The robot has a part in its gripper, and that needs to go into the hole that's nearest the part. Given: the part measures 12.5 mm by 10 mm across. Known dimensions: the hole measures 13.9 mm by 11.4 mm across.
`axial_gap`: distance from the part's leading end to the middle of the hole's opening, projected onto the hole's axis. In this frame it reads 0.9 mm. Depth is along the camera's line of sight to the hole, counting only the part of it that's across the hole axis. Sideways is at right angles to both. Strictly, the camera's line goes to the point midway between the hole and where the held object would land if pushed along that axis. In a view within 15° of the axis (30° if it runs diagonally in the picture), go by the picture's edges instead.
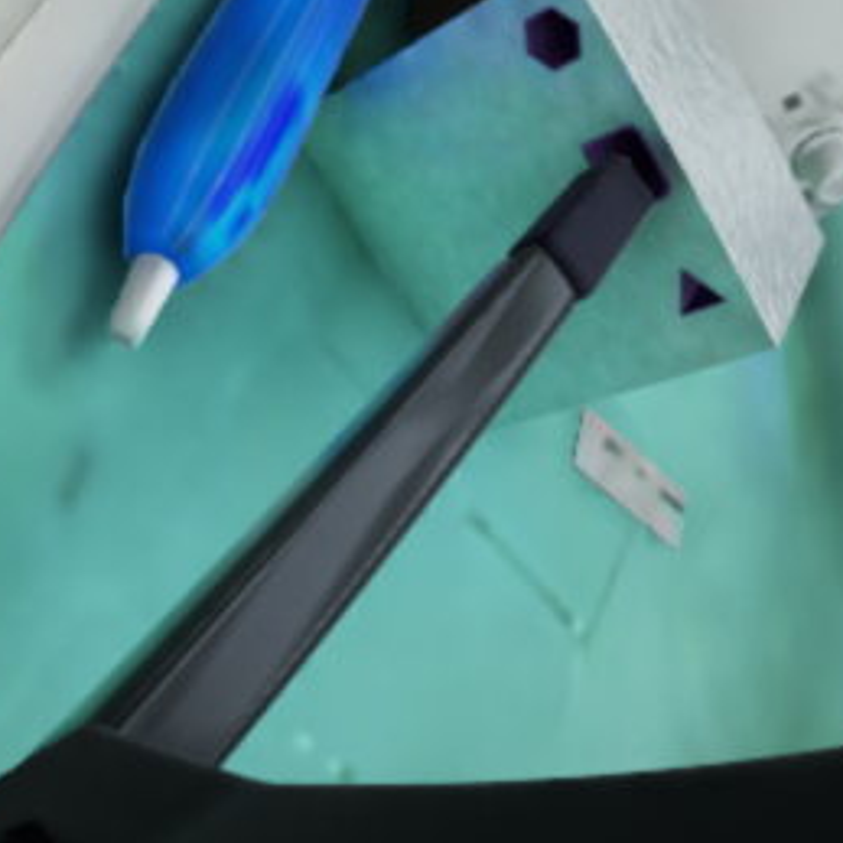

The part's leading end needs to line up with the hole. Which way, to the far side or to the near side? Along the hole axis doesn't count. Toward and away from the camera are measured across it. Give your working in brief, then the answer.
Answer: Leading end at (620, 186), hole at (627, 169)
Gap along the axis ≈ 0.9 mm
Pushed straight in, it lands at (622, 184)
Its miss has a component of 14.3 px to the far side
Scale that way ≈ 4.7 px/mm
Offset = 14.3 / 4.7 = 3.0 mm
So: near side
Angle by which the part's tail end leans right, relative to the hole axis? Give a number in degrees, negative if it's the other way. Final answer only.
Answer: 2
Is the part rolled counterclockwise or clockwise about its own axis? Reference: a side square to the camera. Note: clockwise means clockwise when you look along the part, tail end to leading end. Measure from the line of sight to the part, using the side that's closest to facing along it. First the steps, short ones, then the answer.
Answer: Across its leading end, its midline runs from (602, 160) to (638, 211)
Square to the camera, that would run from (595, 166) to (645, 206)
So it's rolled about 19° clockwise
So: clockwise
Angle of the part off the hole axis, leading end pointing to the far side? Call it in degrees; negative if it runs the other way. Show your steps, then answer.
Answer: If it were straight, the part would be seen about 31° from end-on
It's seen about 28° from end-on
Its tail end leans 31 - 28 = 3° to the near side, so its leading end points to the far side
So: 3
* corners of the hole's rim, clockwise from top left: (584, 148), (634, 124), (671, 191), (620, 212)
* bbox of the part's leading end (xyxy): [582, 147, 659, 223]
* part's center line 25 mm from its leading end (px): (574, 243)
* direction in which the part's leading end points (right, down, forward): [0.46, -0.40, 0.80]
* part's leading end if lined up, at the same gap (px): (625, 171)
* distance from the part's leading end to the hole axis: 3.2 mm
